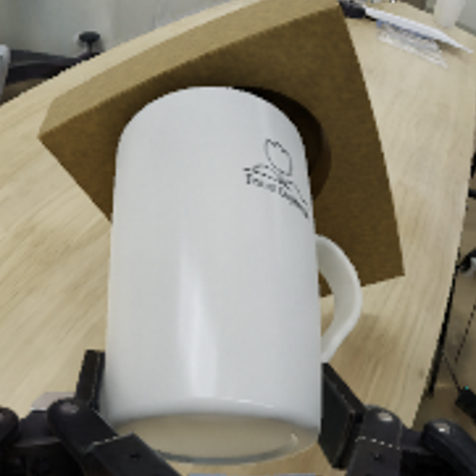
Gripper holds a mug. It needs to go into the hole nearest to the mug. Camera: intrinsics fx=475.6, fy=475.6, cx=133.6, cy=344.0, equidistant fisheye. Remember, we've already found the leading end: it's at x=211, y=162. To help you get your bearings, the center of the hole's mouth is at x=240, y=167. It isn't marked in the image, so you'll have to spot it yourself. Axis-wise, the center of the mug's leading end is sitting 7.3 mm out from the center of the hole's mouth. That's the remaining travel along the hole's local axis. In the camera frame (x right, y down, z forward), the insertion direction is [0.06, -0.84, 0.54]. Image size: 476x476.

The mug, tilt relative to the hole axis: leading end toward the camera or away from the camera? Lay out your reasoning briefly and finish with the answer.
Leading end at x=211, y=162
50 mm back along its center line: x=213, y=247
If it were straight, that would be at x=217, y=238
The difference has a component of 8.9 px away from the camera
At about 1.83 px/mm, that's 8.9 / 1.83 = 4.9 mm
Its back end leans asin(4.9 / 50) = 6° that way, so its leading end points toward the camera
So: Toward
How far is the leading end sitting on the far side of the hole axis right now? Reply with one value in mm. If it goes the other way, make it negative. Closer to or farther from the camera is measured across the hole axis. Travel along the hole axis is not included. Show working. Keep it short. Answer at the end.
Leading end at x=211, y=162, hole at x=240, y=167
Gap along the axis ≈ 7.3 mm
Pushed straight in, it lands at x=210, y=153
Its miss has a component of 16.8 px toward the camera
Scale that way ≈ 1.7 px/mm
Offset = 16.8 / 1.7 = 9.9 mm
So: -9.9
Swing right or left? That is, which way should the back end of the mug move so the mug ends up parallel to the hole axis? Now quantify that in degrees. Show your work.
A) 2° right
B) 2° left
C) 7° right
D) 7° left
Leading end at x=211, y=162
50 mm back along its center line: x=213, y=247
If it were straight, that would be at x=217, y=238
The difference has a component of 5.3 px left
At about 2.59 px/mm, that's 5.3 / 2.59 = 2.0 mm
Its back end leans asin(2.0 / 50) = 2° that way, so its leading end points right
So: A
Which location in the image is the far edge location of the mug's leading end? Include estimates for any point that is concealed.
x=220, y=223
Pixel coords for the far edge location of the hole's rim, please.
x=247, y=232
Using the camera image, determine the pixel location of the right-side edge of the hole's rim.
x=331, y=160
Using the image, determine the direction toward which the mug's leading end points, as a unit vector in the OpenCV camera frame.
[0.08, -0.89, 0.45]
